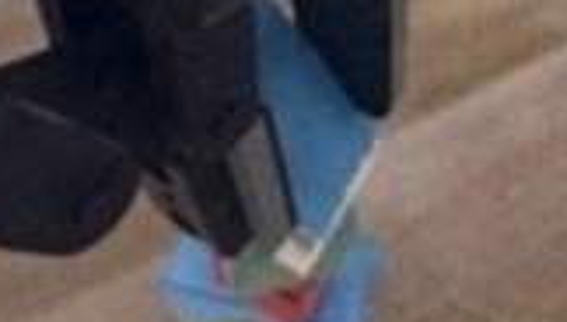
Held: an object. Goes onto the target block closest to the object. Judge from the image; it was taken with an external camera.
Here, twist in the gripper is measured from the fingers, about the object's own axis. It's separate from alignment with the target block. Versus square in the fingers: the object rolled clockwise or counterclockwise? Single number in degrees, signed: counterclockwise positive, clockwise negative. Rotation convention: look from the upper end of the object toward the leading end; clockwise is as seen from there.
12.6
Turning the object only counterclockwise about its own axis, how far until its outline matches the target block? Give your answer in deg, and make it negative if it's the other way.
-6.5
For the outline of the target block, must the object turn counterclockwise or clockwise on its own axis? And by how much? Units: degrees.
6.5° clockwise
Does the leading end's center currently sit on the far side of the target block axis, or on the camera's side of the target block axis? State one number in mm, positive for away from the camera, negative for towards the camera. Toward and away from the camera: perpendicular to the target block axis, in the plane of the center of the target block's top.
-0.3
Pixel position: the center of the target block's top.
[289, 159]
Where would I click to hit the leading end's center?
[289, 153]
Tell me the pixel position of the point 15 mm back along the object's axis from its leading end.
[292, 116]
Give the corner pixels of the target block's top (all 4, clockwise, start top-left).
[271, 77], [382, 137], [310, 255], [186, 183]
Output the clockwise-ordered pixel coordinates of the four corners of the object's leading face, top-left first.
[260, 75], [377, 123], [322, 244], [189, 186]
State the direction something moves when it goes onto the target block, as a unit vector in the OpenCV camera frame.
[-0.18, 0.59, 0.78]
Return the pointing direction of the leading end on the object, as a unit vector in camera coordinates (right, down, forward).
[-0.17, 0.60, 0.78]
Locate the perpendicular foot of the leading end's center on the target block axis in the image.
[290, 152]
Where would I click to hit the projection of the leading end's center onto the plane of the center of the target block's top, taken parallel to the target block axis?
[288, 160]
